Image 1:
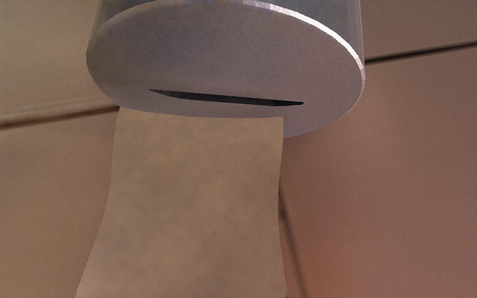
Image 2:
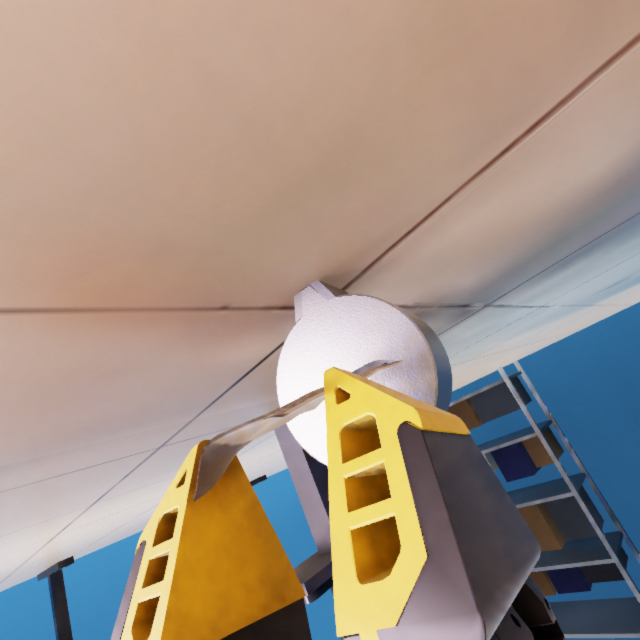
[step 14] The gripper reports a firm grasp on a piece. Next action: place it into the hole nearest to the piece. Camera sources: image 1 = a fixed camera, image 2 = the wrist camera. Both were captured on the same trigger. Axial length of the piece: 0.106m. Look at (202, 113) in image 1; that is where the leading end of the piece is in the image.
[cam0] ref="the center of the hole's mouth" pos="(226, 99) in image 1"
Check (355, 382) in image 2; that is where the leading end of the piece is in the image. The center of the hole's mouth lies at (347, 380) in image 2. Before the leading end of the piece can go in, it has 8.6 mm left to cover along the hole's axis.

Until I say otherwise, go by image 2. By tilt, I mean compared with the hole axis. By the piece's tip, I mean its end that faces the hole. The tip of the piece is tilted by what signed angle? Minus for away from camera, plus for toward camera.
-3°
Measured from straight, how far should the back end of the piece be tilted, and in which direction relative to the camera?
3°, away from the camera
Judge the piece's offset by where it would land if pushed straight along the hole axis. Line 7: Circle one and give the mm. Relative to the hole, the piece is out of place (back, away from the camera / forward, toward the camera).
Forward, toward the camera, 8.8 mm
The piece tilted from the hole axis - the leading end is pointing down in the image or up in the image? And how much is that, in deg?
up, 8 degrees
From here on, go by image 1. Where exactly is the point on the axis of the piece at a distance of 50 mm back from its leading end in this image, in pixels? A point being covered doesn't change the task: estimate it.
(183, 264)
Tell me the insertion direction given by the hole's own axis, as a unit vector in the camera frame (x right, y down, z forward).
[0.07, -0.95, 0.30]
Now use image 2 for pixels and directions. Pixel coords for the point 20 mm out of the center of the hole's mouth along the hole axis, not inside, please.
(330, 382)
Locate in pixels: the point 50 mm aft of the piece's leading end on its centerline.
(312, 403)
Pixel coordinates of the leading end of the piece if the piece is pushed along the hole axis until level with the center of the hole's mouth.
(362, 381)
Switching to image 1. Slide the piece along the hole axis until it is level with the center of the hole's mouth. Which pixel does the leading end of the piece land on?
(205, 92)
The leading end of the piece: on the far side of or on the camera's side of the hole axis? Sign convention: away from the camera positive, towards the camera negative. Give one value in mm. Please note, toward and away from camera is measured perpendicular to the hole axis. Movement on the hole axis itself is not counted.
-3.7
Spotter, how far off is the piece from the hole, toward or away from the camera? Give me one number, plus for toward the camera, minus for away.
+3.7 mm
